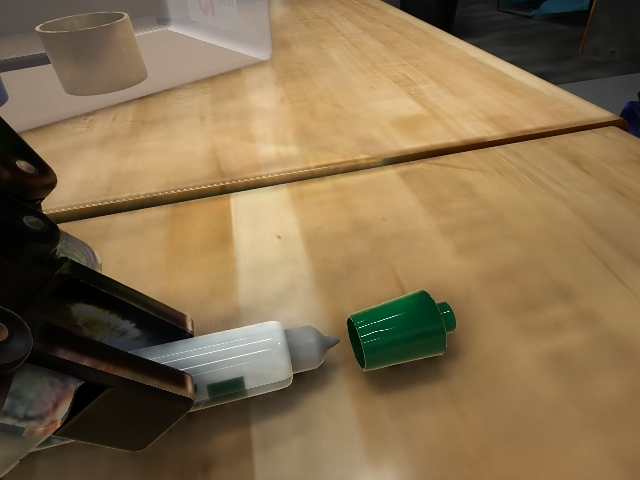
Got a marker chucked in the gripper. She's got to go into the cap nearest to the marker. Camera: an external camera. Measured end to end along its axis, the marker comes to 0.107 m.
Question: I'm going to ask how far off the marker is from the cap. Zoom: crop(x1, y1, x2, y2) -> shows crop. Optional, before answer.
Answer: crop(160, 240, 400, 480)
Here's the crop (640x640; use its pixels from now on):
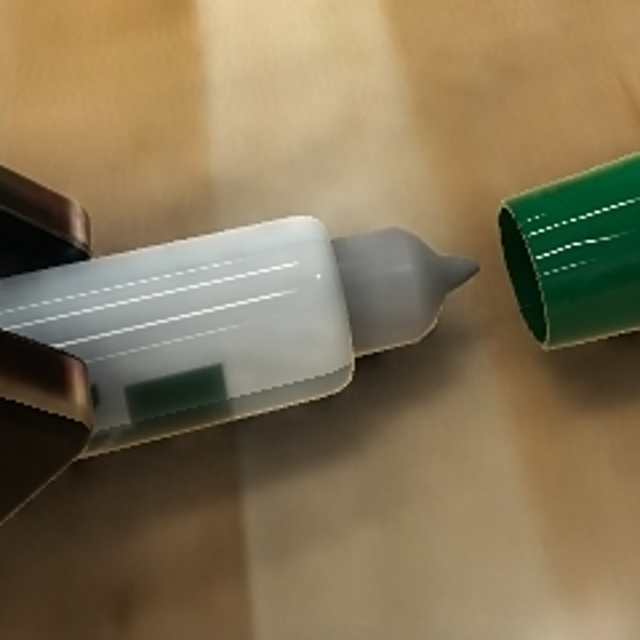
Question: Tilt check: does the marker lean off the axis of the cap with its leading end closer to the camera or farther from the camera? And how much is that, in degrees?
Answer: farther, 4°
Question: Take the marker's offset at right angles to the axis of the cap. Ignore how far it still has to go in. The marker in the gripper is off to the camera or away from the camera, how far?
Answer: Away from the camera, 4.4 mm.
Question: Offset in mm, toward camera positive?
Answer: -4.4 mm
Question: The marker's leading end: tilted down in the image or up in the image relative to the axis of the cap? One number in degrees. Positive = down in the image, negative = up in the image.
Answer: +3
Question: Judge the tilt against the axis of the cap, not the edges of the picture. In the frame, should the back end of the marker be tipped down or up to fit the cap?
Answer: down
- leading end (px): (478, 265)
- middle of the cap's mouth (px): (522, 274)
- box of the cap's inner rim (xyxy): [499, 207, 546, 343]
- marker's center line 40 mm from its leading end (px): (79, 357)
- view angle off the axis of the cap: 79°
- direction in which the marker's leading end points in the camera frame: [0.96, -0.16, 0.23]
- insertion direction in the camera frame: [0.96, -0.23, 0.17]
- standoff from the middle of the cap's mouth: 3.3 mm
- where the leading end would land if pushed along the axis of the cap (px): (508, 257)
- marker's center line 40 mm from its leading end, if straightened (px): (87, 377)
